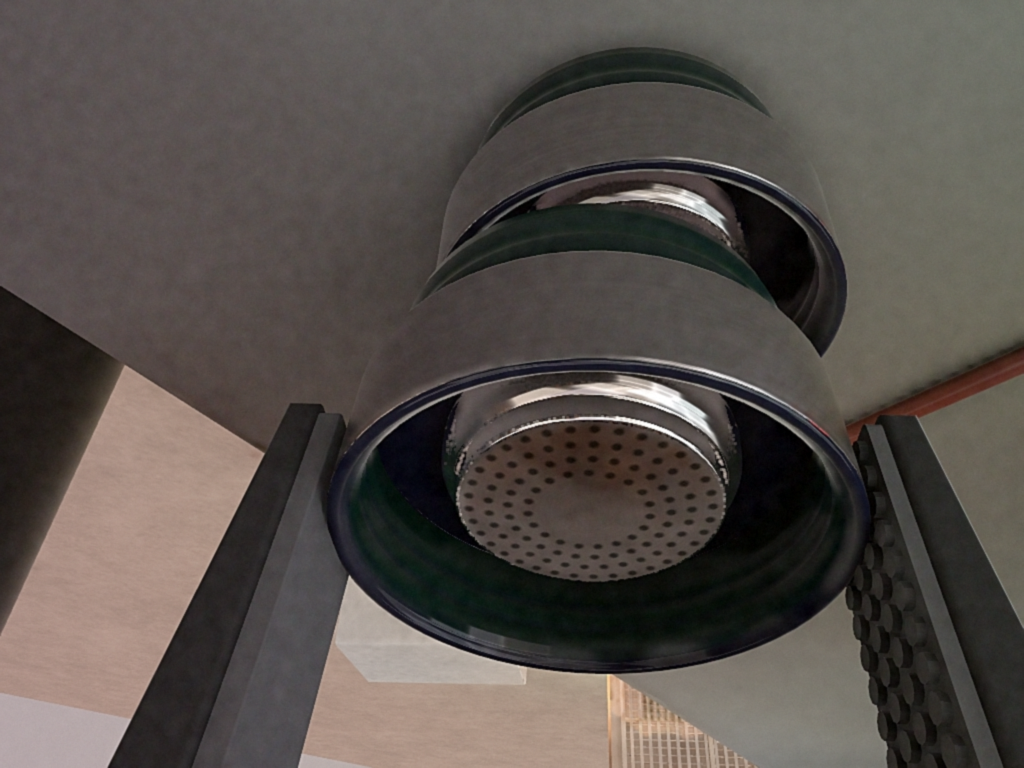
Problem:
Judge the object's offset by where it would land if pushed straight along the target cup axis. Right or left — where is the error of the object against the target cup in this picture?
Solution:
Left
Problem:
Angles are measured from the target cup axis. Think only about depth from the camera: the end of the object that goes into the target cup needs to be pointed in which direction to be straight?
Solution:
Toward the camera
